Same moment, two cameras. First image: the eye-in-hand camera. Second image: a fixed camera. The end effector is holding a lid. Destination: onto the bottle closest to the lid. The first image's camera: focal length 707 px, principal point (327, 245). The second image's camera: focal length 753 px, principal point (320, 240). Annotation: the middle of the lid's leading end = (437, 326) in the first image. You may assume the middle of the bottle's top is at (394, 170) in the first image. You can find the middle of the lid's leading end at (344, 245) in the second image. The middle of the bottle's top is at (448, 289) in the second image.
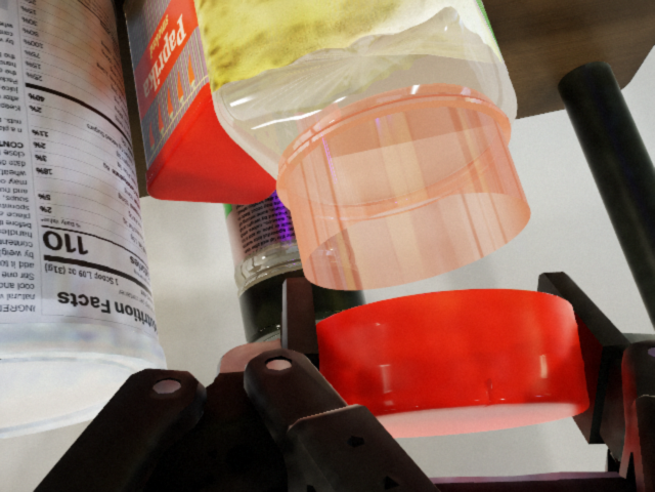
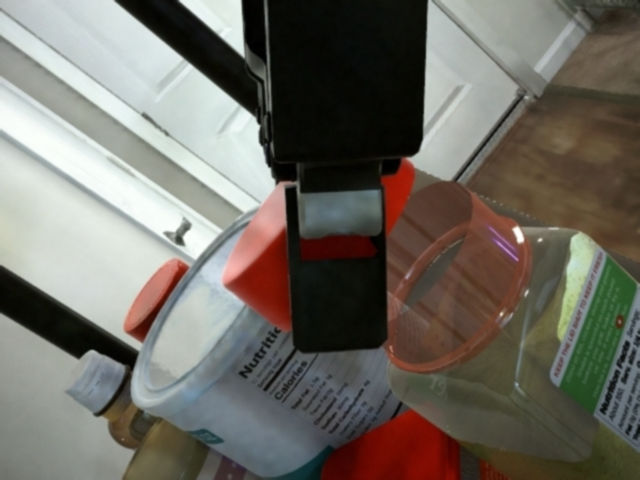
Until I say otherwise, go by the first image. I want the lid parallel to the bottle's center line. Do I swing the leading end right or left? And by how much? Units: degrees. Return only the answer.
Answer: Left, 8.6°
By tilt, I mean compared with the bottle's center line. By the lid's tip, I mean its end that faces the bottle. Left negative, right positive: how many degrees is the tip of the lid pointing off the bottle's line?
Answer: 8.6°
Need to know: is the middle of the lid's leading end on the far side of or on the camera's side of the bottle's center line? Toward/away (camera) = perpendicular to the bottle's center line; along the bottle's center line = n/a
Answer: Far side
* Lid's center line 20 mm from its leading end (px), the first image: (449, 423)
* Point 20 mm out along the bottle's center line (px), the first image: (418, 254)
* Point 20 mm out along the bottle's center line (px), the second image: (399, 248)
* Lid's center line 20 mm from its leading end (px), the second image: (284, 198)
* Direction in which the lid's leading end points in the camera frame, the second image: [0.77, 0.59, 0.22]
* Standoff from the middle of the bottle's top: 33.7 mm
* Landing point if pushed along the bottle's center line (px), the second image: (431, 314)
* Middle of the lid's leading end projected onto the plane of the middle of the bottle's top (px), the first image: (397, 186)
